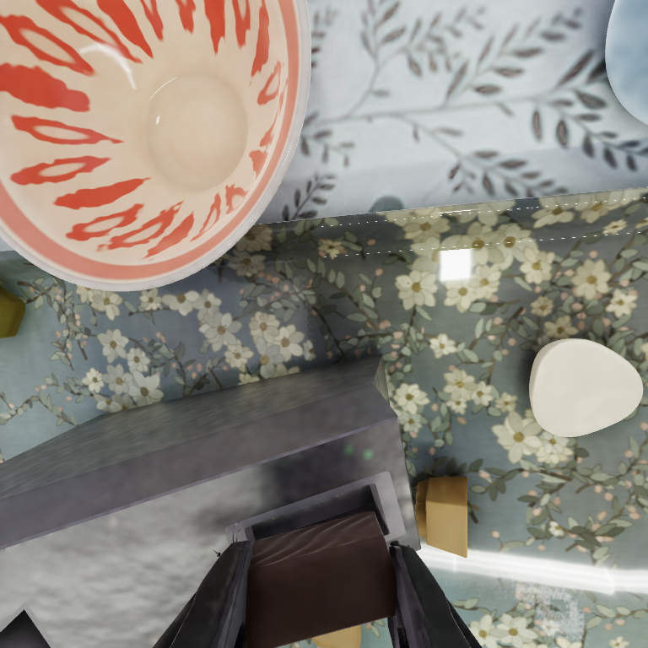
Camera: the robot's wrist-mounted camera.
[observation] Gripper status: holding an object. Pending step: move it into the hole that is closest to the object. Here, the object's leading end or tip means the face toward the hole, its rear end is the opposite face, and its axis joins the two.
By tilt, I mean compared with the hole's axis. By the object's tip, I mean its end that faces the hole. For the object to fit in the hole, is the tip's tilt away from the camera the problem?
Yes

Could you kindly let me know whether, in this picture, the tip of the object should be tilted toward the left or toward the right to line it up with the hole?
The tip should be tilted toward the left.

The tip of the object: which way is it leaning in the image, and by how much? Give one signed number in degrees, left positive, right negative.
-6.3°

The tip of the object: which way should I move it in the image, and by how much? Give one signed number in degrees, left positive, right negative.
6.3°

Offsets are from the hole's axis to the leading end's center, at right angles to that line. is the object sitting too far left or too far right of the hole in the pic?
too far left

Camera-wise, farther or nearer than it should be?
Farther

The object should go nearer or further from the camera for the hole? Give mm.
Nearer, 1.6 mm.

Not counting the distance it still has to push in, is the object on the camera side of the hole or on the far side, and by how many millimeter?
On the far side, 1.6 mm.

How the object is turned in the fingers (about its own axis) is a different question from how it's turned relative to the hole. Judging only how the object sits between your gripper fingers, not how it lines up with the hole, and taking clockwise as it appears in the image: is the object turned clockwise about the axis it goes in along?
No

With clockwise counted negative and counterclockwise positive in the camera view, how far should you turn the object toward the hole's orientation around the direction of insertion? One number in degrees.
+1.7°

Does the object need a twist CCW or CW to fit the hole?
It needs a 1.7° twist CCW.
